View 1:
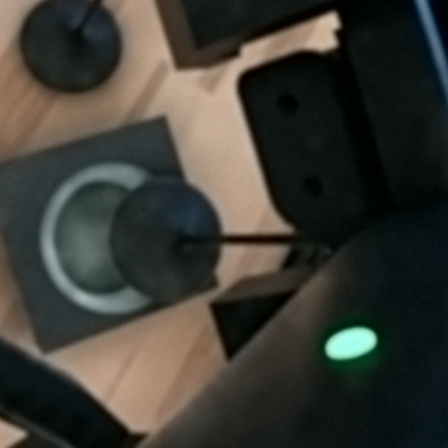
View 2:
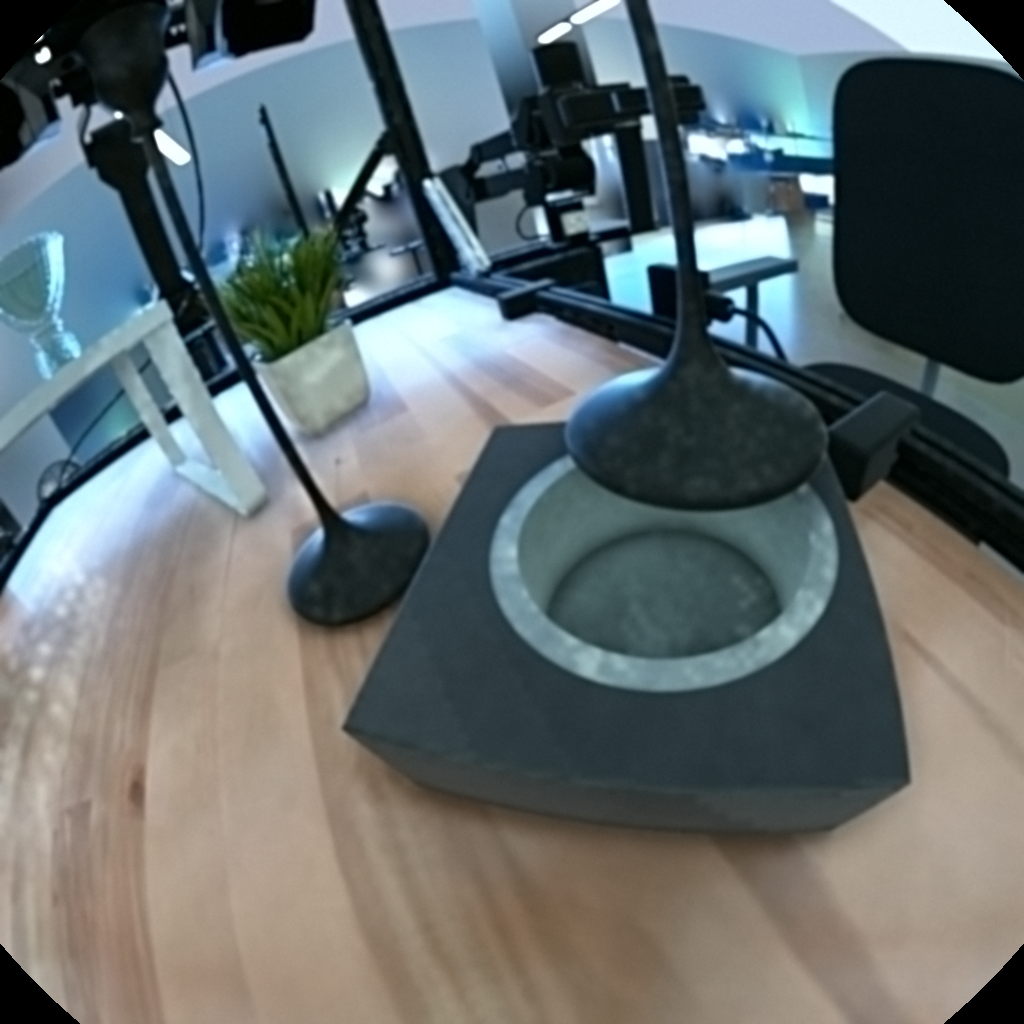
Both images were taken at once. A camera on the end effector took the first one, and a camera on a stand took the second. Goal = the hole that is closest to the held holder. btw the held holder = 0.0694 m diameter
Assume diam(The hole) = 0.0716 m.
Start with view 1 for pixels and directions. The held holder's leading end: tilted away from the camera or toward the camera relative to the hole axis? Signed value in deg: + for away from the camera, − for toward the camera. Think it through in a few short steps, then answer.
If it were straight, the held holder would be seen about 19° from end-on
It's seen about 22° from end-on
Its rear end leans 22 - 19 = 3° away from the camera, so its leading end points toward the camera
So: -3

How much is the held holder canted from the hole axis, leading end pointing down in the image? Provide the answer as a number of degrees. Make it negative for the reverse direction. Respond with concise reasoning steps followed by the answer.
Leading end at [166, 239]
50 mm back along its center line: [204, 239]
If it were straight, that would be at [199, 240]
The difference has a component of 0.7 px up in the image
At about 2.05 px/mm, that's 0.7 / 2.05 = 0.3 mm
Its rear end leans asin(0.3 / 50) = 0° that way
So: 0

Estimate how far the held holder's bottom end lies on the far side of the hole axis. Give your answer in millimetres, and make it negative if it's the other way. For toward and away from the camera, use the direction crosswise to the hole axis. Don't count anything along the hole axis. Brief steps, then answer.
View 1: leading end at [166, 239], hole at [115, 238]
View 2: leading end at [696, 431], hole at [663, 526]
Let g be the gap along the axis, d the offset away from view 1's camera, and s the offset downward in view 1
s ≈ -0.4 mm
In view 1 it looks 28.4 mm out along the axis: 0.25 g + 0.97 d = 28.4
In view 2 it looks 24.7 mm out along the axis: 0.72 g + 0.64 d - 0.27 s = 24.7
Solving: g = 10.5 mm, d = 26.6 mm
So: 26.6
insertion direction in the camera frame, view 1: [-0.39, 0.11, 0.91]
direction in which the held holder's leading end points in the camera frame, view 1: [-0.44, 0.11, 0.89]
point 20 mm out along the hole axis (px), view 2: [660, 458]
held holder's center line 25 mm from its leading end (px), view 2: [693, 340]
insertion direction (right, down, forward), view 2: [0.24, 0.74, 0.63]
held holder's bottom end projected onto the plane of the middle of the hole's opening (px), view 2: [696, 463]
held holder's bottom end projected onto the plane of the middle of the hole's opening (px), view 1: [160, 239]
